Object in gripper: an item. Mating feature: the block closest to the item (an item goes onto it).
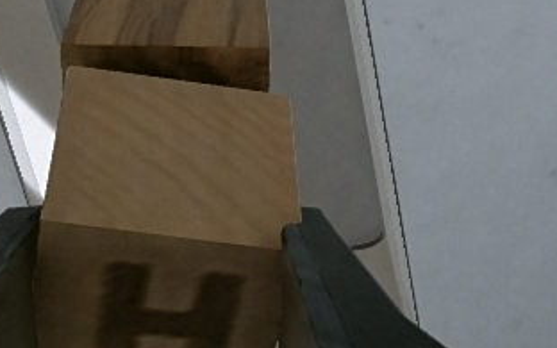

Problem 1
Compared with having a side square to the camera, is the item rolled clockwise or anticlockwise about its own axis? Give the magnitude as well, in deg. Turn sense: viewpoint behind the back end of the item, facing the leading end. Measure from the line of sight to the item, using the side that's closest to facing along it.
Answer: clockwise, 6 degrees

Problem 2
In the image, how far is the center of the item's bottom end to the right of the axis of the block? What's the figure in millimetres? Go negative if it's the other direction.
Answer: 0

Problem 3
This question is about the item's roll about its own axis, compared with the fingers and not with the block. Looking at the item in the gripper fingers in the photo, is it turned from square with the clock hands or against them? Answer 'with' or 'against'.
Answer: with

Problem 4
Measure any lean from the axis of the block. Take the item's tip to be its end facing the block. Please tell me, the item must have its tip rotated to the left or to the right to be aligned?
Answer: To the right.

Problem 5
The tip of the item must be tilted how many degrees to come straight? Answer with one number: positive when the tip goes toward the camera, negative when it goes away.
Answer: -10°

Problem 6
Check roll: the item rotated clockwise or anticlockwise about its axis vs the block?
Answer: clockwise

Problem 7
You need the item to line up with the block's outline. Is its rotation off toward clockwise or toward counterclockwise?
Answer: It's off toward clockwise.

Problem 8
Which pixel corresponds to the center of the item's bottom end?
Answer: [164, 164]

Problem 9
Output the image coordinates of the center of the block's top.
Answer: [165, 138]

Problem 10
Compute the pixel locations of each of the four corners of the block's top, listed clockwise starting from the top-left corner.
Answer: [58, 42], [272, 46], [265, 227], [66, 224]

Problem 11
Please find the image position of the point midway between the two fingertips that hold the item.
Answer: [159, 192]

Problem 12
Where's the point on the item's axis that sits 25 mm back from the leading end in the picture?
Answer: [156, 298]

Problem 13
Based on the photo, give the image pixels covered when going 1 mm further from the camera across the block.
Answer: 6.2

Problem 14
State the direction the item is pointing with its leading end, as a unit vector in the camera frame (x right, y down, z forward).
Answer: [0.01, -0.58, 0.82]

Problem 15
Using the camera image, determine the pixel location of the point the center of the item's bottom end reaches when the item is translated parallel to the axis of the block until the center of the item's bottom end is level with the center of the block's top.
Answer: [166, 143]
